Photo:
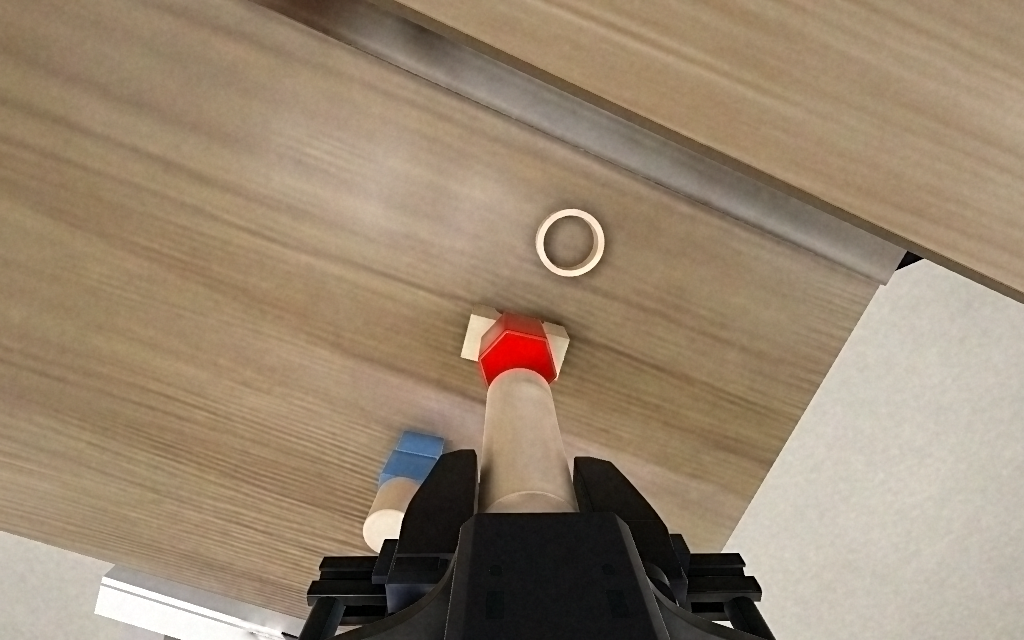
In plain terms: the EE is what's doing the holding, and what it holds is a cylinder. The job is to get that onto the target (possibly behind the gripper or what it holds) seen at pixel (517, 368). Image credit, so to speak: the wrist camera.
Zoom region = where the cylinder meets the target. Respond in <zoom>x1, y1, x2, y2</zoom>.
<zoom>360, 260, 680, 580</zoom>
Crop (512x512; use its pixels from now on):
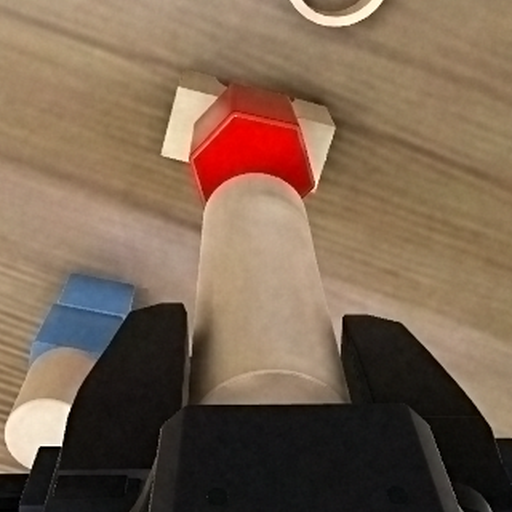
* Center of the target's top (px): [252, 173]
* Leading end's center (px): [254, 219]
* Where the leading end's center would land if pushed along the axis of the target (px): [252, 186]

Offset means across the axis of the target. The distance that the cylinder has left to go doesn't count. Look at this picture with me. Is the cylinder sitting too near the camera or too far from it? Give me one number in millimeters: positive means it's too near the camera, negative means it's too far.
-4 mm

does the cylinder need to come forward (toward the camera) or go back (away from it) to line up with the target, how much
forward, 4 mm

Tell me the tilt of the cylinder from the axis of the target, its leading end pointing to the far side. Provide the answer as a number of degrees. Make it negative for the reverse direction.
0
